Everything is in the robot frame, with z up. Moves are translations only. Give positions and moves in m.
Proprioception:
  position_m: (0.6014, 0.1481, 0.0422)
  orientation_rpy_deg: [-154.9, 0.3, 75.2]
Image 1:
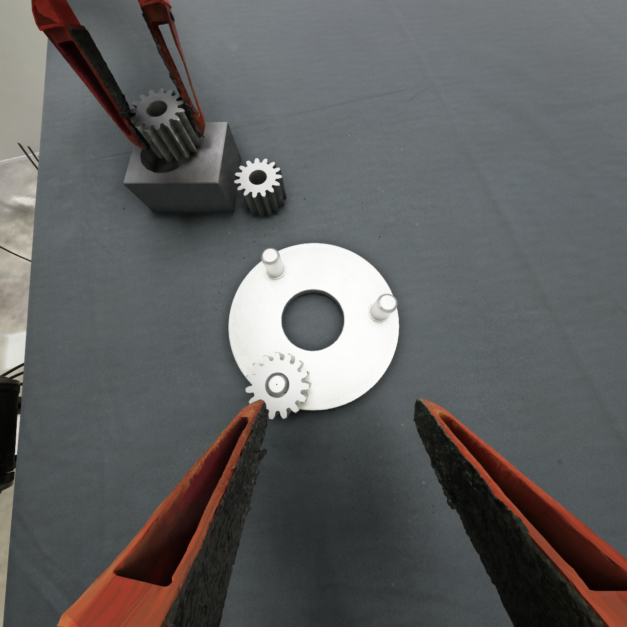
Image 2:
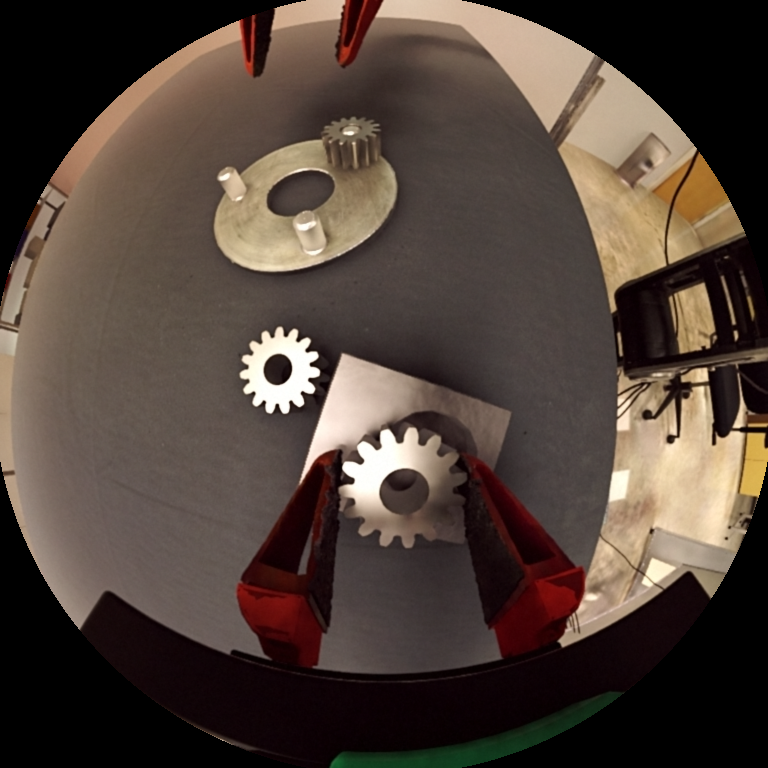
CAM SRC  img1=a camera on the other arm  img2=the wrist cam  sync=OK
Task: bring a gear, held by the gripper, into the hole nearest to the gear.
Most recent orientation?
[-154.9, 0.3, 75.2]
